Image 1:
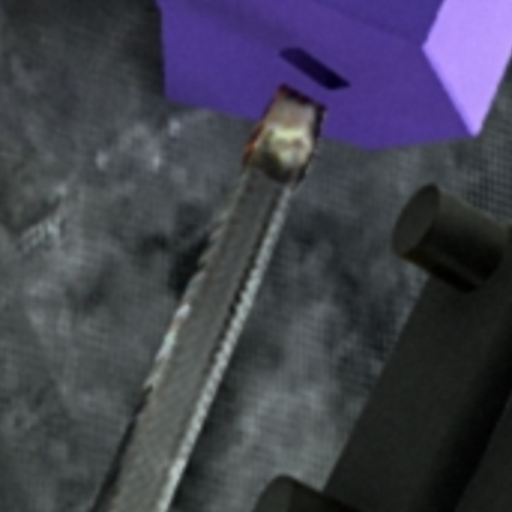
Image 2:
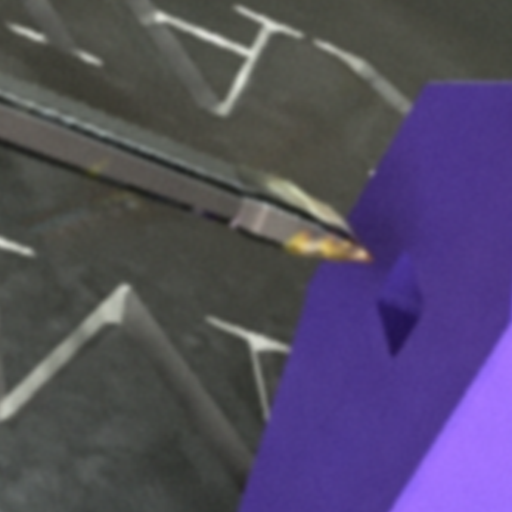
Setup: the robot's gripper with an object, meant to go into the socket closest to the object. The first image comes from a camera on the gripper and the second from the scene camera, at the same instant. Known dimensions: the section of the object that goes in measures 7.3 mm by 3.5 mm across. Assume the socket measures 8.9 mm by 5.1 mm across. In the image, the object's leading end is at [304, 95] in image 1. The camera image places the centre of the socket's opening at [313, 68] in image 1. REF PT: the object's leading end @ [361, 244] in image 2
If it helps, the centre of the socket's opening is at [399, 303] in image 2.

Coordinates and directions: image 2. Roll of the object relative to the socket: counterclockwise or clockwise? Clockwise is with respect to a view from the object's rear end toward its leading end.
Counterclockwise
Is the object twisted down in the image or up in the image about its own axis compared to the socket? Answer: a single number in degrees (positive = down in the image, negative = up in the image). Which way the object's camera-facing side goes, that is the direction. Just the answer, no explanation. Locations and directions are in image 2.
-10.1
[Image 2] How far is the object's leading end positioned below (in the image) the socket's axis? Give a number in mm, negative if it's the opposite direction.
-3
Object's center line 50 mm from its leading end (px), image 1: [135, 494]
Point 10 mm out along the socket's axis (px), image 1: [280, 143]
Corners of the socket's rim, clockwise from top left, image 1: [273, 51], [297, 46], [353, 86], [328, 90]
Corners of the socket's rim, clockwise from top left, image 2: [406, 245], [425, 308], [392, 361], [374, 298]
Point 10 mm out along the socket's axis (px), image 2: [283, 258]
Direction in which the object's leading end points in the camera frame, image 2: [0.88, 0.27, 0.38]
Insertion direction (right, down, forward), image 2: [0.88, 0.29, 0.37]
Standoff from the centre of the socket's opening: 5 mm
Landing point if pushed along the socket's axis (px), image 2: [415, 265]
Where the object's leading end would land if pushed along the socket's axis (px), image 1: [320, 60]
